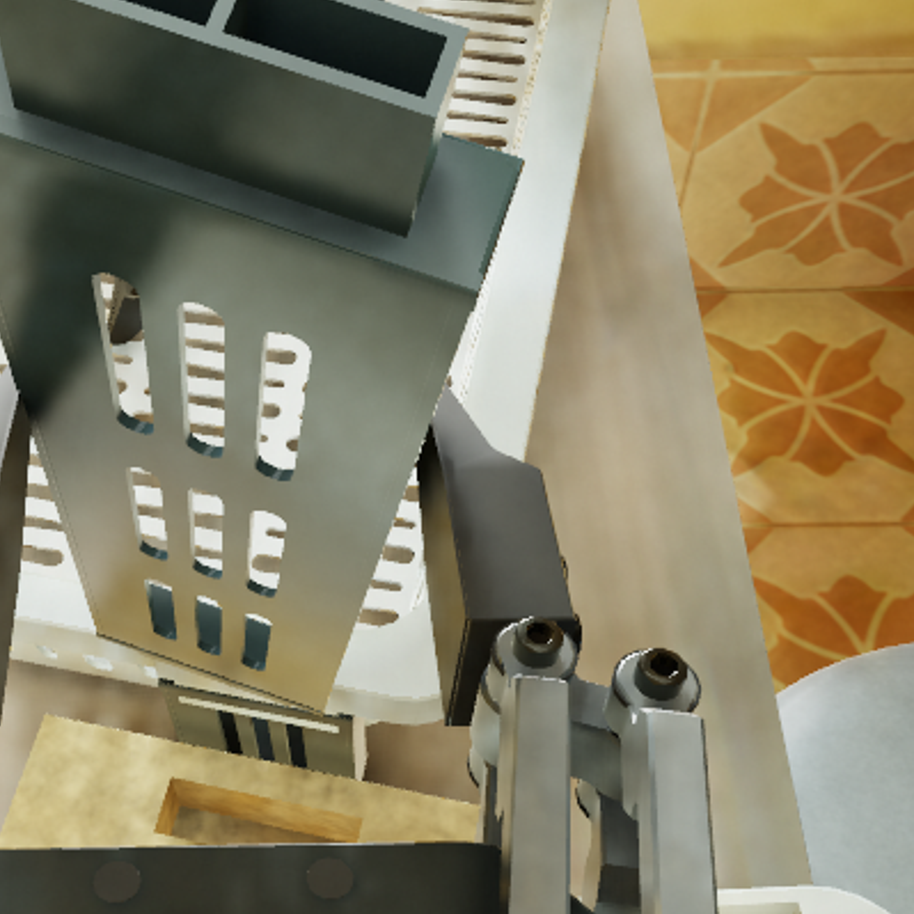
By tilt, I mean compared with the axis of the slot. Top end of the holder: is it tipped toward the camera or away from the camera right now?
toward
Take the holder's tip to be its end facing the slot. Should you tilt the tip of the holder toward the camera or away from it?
toward
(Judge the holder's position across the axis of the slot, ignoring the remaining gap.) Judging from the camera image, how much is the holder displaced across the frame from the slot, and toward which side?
1.5 mm toward the left
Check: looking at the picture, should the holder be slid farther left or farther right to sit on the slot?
Farther right
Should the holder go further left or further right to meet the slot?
right
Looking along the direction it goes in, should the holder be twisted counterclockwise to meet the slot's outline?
Yes.
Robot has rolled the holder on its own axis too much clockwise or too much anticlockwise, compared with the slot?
clockwise
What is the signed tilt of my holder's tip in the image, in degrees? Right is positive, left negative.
-3°
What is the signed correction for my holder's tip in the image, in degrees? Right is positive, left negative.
3°
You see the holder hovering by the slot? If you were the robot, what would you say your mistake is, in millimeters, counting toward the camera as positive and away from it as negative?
-14.7 mm
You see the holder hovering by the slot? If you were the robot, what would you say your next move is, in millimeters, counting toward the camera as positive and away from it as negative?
+14.7 mm
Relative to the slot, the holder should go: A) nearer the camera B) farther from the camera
A
